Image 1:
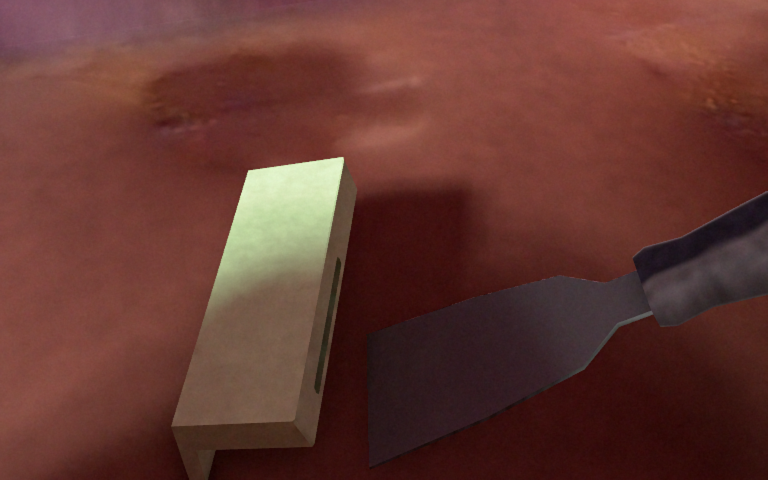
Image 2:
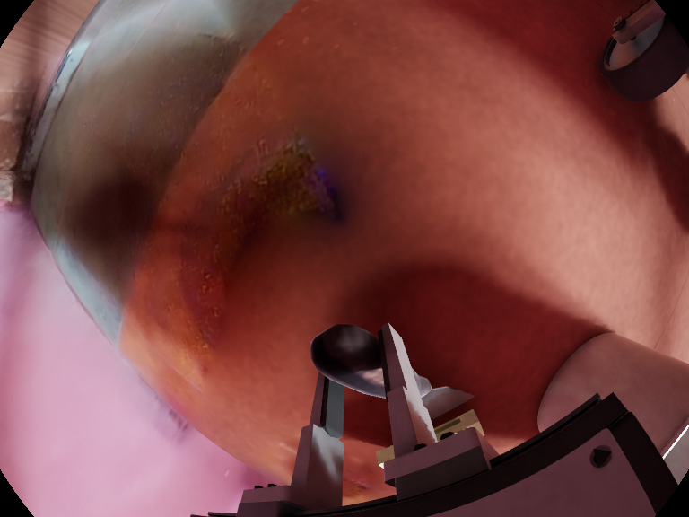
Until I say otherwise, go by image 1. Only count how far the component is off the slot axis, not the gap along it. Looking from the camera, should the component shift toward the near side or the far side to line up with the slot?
Far side

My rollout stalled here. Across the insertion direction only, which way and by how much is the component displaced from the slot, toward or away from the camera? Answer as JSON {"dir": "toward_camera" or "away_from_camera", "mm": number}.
{"dir": "toward_camera", "mm": 5.4}

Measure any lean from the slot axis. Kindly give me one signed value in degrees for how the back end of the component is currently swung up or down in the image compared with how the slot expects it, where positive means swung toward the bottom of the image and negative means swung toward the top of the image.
-16°

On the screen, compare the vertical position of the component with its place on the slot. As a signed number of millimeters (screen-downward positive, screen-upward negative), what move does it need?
-25.2 mm

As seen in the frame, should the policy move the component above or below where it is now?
Above

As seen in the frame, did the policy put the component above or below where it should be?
Below

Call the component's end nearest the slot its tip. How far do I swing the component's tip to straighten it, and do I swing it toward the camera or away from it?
9°, toward the camera

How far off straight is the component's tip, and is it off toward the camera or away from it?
9°, away from the camera

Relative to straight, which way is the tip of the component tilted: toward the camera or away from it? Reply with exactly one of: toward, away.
away
